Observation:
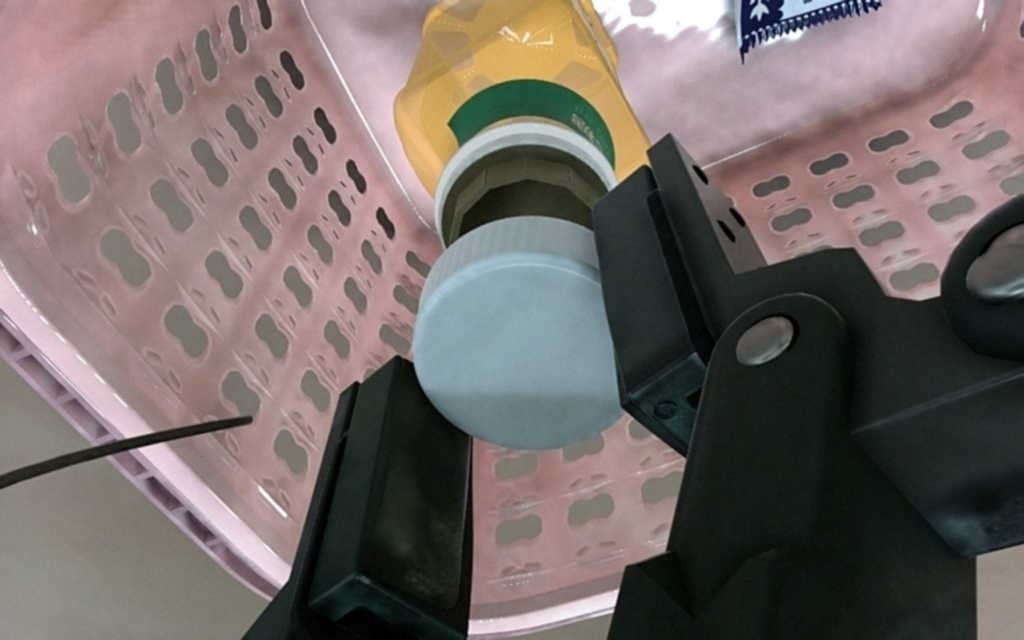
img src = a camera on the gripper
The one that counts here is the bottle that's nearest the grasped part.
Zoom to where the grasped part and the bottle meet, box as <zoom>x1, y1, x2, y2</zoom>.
<zoom>310, 40, 800, 530</zoom>
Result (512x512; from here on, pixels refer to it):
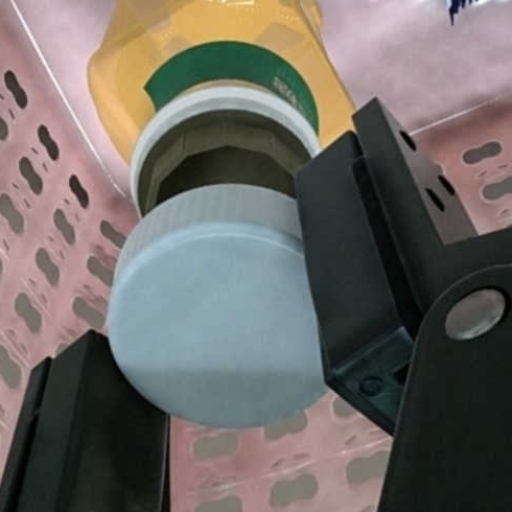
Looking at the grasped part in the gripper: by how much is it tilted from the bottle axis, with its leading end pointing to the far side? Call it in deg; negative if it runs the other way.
4
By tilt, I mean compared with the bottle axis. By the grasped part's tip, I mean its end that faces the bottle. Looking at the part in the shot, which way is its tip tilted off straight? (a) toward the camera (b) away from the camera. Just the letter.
b
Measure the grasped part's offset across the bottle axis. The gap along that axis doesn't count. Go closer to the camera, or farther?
Farther.
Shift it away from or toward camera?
Away
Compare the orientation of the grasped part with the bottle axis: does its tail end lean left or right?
left
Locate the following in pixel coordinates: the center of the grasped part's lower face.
(233, 292)
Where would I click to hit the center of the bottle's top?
(229, 216)
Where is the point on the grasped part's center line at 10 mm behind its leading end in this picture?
(230, 326)
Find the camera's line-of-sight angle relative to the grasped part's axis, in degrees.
31 deg
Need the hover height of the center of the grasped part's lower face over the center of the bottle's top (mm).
32.3 mm
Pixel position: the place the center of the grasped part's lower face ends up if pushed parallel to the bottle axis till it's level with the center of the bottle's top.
(228, 198)
